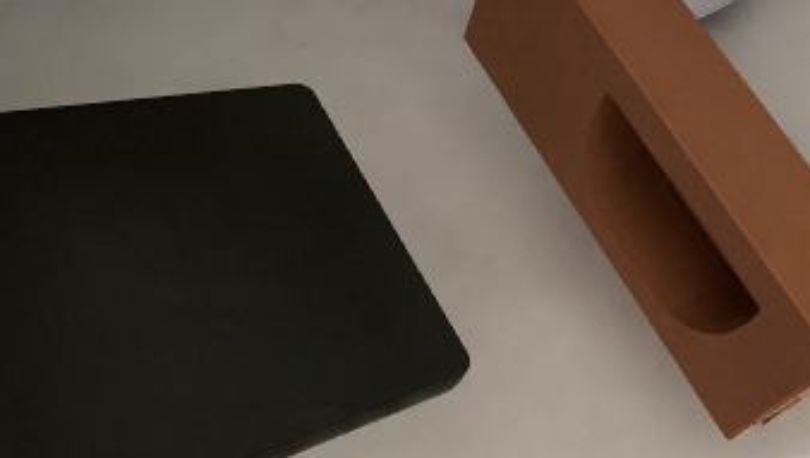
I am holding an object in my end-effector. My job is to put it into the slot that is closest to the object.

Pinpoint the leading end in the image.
(377, 251)
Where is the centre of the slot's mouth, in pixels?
(653, 229)
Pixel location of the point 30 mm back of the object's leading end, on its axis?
(56, 334)
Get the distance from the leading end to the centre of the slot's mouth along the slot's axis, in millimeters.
42.7 mm
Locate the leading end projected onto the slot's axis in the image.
(392, 304)
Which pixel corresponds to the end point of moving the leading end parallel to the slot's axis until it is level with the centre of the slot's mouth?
(646, 187)
